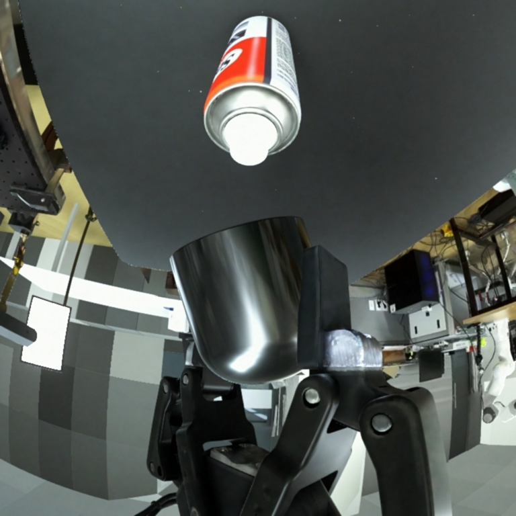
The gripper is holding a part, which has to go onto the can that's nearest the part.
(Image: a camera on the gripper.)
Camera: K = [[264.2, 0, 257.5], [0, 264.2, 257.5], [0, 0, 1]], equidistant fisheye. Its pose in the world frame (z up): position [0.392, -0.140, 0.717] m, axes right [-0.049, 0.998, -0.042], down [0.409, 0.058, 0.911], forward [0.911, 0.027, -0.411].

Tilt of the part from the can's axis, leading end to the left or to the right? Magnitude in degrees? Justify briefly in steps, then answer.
Leading end at [237, 242]
50 mm back along its center line: [275, 366]
If it were straight, that would be at [227, 378]
The difference has a component of 50.2 px to the right
At about 2.81 px/mm, that's 50.2 / 2.81 = 17.9 mm
Its rear end leans asin(17.9 / 50) = 21° that way, so its leading end points to the left
=> 21° left
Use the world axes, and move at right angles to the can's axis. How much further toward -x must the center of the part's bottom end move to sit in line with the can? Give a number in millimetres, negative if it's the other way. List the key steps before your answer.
Move to the right ≈ 1.2 mm, along [0.05, 1.00, 0.00]
Move further from the camera ≈ -3.4 mm, along [1.00, -0.05, 0.00]
x: 1.2 × 0.05 + -3.4 × 1.0 = -3.3 mm
=> 3.3
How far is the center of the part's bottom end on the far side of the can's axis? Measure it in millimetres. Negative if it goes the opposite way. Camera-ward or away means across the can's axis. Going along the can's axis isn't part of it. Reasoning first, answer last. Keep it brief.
Leading end at [237, 242], can at [248, 153]
Gap along the axis ≈ 45.2 mm
Pushed straight on, it lands at [245, 158]
Its miss has a component of 5.1 px further from the camera
Scale that way ≈ 1.5 px/mm
Offset = 5.1 / 1.5 = 3.4 mm
=> 3.4
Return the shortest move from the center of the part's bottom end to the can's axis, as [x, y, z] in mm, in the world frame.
[-3.4, 1.4, 0.0]
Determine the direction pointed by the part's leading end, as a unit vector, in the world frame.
[-0.28, -0.34, -0.90]
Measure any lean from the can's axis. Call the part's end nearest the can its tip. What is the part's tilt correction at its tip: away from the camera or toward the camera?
The tip needs 16° away from the camera.
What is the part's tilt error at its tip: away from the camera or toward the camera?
The tip is off by 16° toward the camera.
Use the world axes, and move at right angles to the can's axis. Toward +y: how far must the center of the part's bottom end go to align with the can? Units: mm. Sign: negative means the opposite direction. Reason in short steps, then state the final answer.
Move to the right ≈ 1.2 mm, along [0.05, 1.00, 0.00]
Move further from the camera ≈ -3.4 mm, along [1.00, -0.05, 0.00]
y: 1.2 × 1.0 + -3.4 × -0.05 = 1.4 mm
=> 1.4
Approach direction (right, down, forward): [0.04, -0.91, 0.41]
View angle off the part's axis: 80°
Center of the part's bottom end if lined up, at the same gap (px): [241, 238]
